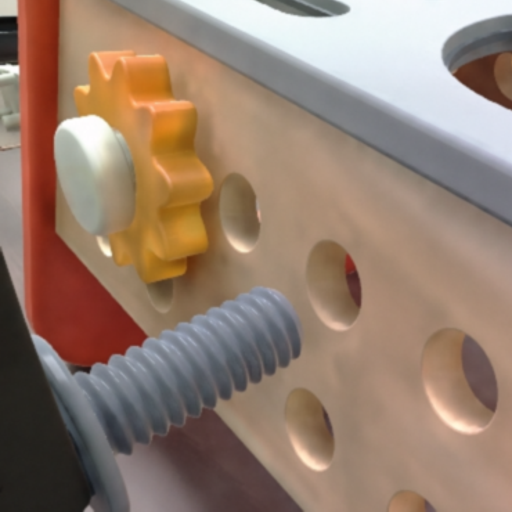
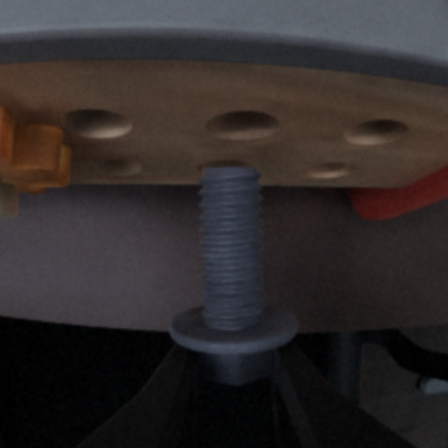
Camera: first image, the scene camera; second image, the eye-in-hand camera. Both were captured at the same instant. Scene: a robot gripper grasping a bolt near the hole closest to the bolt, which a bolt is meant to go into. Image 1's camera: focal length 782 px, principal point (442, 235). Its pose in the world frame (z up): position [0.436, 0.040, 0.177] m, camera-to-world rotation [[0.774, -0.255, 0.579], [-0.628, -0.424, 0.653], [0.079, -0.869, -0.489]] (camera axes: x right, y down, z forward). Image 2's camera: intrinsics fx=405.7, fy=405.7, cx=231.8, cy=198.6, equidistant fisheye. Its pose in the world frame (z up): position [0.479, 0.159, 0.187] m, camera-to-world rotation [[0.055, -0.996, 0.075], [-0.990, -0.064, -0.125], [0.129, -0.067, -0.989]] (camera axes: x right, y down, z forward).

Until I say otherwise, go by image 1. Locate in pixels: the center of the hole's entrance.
(332, 285)
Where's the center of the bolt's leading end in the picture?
(285, 319)
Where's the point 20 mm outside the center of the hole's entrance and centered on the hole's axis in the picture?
(238, 306)
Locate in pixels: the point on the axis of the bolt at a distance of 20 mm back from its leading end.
(188, 370)
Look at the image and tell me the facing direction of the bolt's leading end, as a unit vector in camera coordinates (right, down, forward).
[0.72, -0.37, 0.58]
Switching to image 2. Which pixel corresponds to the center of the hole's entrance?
(242, 126)
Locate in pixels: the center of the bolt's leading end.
(232, 168)
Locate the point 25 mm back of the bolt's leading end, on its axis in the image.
(234, 268)
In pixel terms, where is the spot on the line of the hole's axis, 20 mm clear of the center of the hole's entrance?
(245, 209)
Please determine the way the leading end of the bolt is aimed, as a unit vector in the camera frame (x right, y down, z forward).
[-0.02, -1.00, -0.03]
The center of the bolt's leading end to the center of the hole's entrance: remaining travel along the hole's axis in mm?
8 mm
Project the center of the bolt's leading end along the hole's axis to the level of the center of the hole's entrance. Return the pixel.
(231, 136)
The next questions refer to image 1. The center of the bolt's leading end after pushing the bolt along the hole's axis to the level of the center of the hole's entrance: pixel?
(322, 310)
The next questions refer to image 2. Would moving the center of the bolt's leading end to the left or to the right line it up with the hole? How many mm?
3 mm right
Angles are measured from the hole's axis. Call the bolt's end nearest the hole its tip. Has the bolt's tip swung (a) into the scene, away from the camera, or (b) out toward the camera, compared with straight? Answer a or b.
b
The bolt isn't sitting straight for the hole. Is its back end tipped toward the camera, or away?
Away
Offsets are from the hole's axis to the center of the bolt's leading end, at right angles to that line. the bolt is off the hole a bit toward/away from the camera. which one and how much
away, 6 mm
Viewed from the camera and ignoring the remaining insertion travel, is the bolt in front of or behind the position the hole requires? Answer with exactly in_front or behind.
behind
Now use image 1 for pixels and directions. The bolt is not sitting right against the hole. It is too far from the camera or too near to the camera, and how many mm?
Too far from the camera, by 5 mm.
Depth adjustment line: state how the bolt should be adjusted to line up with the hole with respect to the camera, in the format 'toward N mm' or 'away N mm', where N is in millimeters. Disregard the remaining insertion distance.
toward 5 mm
